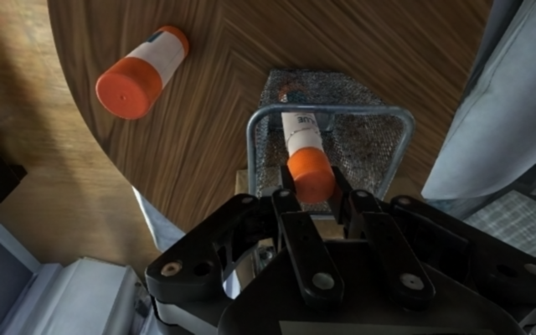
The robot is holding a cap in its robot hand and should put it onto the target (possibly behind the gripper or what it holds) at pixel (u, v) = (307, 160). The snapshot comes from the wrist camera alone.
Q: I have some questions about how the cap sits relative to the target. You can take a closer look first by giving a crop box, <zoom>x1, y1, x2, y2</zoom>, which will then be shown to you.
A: <zoom>250, 130, 350, 230</zoom>
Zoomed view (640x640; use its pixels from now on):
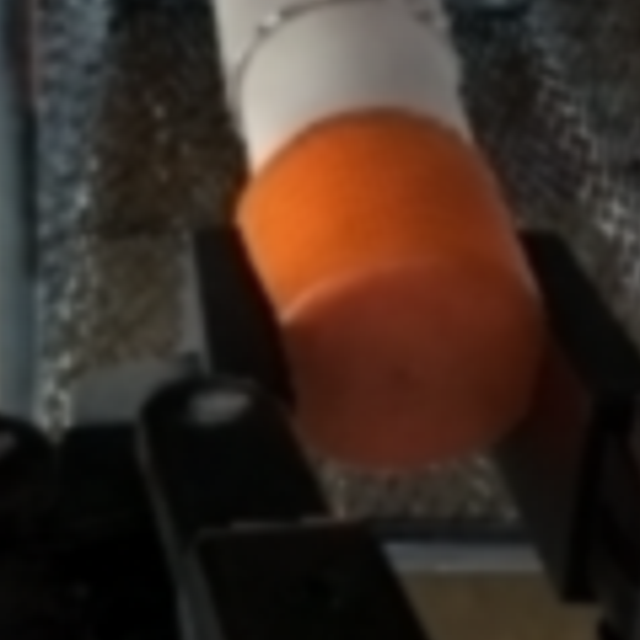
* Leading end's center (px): [366, 223]
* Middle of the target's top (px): [369, 195]
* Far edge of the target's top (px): [388, 274]
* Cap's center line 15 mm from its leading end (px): [390, 311]
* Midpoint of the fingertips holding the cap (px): [364, 313]
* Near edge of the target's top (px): [349, 109]
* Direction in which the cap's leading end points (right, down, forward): [-0.02, -0.58, 0.81]
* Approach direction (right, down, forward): [-0.03, -0.66, 0.75]
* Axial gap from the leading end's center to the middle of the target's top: 4 mm
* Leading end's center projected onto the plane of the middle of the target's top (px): [361, 200]
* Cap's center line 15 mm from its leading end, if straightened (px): [390, 322]
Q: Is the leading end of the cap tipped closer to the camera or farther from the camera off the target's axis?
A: Farther
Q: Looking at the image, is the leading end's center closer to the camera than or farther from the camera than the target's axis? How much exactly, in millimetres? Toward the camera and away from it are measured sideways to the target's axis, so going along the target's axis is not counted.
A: 0 mm
